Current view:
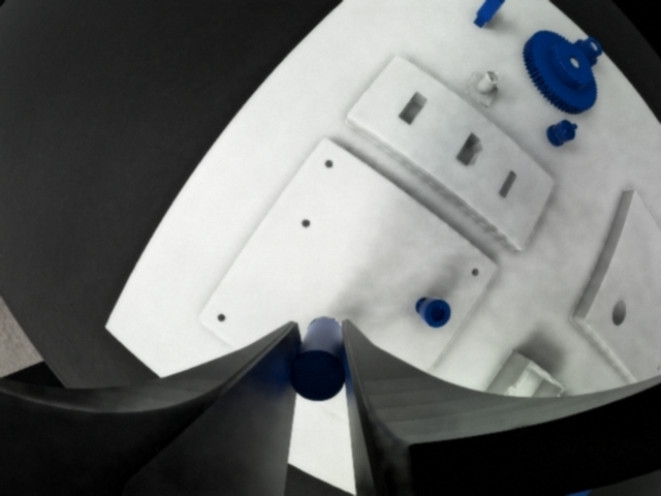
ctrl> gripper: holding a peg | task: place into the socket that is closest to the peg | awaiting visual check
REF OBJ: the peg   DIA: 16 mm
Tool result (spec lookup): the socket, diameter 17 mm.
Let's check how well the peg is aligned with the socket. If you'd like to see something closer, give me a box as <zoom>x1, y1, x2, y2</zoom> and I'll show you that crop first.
<zoom>250, 260, 370, 380</zoom>
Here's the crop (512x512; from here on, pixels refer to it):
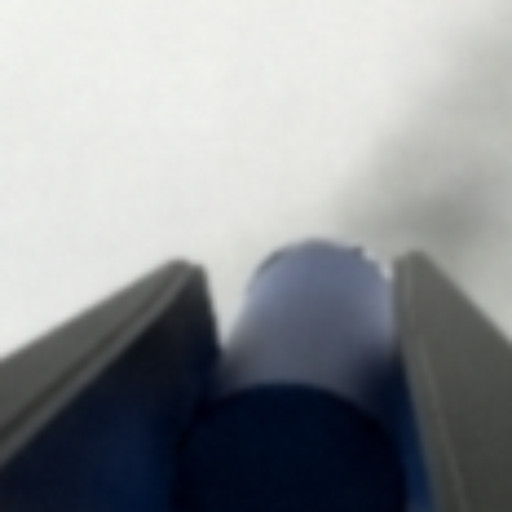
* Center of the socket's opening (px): [322, 314]
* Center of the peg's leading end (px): [323, 320]
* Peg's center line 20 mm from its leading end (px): [311, 376]
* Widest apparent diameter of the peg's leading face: 159 px
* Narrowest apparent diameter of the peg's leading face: 151 px
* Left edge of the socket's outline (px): [244, 313]
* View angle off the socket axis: 15 degrees
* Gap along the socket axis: 13.8 mm
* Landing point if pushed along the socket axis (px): [322, 287]
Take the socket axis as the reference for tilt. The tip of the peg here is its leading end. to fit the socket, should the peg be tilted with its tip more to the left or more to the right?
left
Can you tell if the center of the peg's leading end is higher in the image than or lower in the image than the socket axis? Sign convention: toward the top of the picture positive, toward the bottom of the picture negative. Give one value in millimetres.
3.1
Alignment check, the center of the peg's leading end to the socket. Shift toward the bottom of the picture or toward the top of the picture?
Down
